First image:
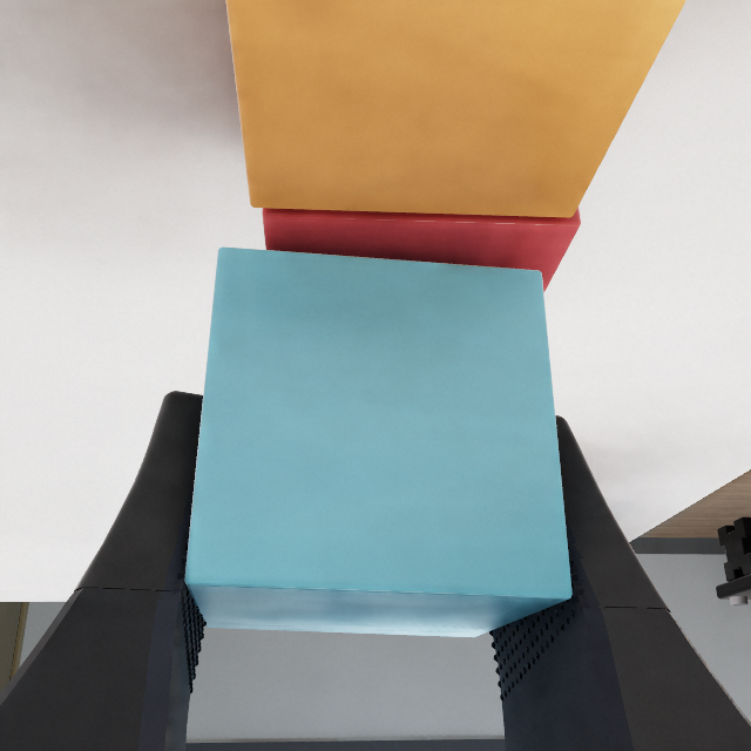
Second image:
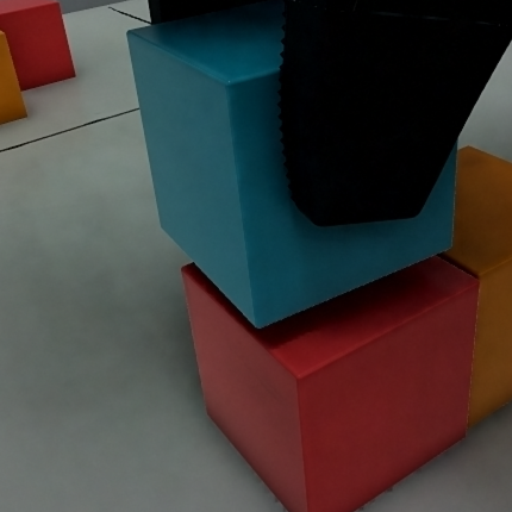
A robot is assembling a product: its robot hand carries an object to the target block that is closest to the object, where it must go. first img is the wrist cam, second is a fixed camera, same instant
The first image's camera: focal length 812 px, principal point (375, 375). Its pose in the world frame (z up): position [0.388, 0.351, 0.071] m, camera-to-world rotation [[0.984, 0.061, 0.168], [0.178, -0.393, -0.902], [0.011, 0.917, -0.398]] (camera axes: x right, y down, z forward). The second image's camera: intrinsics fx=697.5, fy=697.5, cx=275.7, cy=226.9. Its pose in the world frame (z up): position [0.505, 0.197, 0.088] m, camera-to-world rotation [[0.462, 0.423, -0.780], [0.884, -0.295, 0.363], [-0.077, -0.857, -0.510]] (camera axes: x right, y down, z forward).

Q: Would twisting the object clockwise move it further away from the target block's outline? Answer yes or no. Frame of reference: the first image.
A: Yes
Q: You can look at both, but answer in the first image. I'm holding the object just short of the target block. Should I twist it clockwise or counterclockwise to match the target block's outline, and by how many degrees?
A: Counterclockwise, 3.9 degrees.
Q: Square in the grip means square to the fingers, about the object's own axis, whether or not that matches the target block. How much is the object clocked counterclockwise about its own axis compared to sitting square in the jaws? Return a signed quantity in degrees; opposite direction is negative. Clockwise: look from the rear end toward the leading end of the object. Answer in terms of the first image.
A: 1.0
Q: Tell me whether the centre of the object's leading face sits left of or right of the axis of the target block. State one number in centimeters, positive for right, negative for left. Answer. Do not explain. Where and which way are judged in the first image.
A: -0.7
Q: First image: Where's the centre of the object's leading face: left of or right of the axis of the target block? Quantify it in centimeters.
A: Left, 0.7 cm
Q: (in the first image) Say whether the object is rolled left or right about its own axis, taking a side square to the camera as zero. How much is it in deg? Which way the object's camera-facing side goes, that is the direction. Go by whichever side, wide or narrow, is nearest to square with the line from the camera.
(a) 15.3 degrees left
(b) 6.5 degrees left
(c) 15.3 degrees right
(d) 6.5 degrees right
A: d
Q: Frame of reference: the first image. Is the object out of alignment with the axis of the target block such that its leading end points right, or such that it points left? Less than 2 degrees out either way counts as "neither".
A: neither
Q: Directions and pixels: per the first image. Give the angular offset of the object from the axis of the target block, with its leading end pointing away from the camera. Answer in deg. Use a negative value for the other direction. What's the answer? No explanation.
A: 0.5
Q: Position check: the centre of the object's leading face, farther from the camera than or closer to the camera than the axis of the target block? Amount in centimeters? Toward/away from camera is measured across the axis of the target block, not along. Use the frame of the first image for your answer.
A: 0.0 cm
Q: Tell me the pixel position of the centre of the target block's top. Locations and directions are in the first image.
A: (407, 299)
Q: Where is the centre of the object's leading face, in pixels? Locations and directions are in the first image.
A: (363, 330)
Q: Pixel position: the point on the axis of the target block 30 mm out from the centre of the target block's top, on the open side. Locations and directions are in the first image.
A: (413, 499)
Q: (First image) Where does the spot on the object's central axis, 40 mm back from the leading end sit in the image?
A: (359, 618)
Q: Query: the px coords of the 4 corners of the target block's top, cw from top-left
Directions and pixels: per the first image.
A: (259, 214), (584, 223), (513, 359), (275, 355)
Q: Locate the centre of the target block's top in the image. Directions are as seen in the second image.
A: (323, 272)
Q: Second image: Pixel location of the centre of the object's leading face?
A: (298, 238)
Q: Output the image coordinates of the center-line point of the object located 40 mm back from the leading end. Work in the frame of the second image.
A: (282, 24)
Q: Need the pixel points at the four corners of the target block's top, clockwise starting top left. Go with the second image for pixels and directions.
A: (177, 266), (341, 199), (483, 279), (298, 379)
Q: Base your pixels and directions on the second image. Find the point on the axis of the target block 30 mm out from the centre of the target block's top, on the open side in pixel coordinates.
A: (316, 122)
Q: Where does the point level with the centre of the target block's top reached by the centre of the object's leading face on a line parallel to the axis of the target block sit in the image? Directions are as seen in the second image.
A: (300, 259)
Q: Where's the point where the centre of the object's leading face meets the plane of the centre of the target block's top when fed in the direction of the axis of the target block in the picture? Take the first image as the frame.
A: (363, 300)
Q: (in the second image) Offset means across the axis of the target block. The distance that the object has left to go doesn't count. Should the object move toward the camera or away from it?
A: toward
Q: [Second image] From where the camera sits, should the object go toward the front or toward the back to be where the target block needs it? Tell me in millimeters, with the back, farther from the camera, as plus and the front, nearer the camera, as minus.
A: -5 mm
